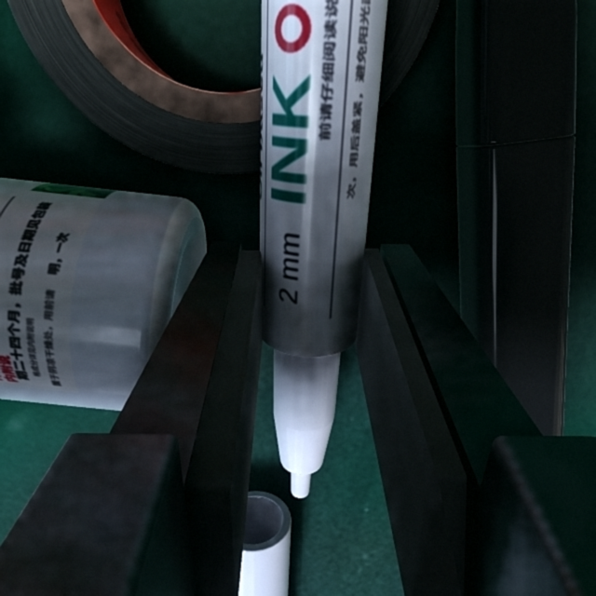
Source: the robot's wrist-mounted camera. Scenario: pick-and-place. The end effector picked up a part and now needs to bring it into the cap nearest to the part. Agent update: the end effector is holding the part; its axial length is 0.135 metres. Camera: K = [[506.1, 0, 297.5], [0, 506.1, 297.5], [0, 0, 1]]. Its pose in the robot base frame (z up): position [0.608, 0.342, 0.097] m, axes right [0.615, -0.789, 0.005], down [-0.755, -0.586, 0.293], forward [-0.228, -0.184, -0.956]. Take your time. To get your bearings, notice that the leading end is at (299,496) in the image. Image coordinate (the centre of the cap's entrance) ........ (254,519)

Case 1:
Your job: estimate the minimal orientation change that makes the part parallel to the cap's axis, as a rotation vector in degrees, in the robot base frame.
[1, -2, 1]
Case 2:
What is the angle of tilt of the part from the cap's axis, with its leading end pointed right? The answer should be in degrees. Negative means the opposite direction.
-1
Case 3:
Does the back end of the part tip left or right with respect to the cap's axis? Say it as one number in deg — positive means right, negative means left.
1
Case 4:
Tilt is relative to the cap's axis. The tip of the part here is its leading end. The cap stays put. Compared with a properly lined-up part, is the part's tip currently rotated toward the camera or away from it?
The tip is rotated 2° toward the camera.
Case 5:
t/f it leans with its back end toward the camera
false
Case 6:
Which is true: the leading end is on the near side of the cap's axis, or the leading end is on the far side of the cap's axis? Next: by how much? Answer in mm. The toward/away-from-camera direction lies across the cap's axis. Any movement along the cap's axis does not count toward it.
Near side, 6.1 mm
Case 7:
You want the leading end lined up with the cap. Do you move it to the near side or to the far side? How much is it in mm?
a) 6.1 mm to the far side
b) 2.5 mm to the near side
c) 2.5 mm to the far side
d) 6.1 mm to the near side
a
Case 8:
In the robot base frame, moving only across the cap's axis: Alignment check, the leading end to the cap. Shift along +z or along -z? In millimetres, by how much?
-z, 5.8 mm
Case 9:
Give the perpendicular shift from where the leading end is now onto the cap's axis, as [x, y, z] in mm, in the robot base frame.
[-4.5, 7.5, -5.8]
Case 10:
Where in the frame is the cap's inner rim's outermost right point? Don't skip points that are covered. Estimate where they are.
(282,518)
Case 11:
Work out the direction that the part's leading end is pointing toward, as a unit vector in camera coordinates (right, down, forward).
[-0.04, 0.92, 0.39]
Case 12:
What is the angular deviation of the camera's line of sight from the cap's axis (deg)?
41 degrees
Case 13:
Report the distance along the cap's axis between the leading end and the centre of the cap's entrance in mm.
12.7 mm
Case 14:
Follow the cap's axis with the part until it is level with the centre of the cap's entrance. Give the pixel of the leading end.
(298,545)
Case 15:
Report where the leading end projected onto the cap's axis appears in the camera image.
(253,470)
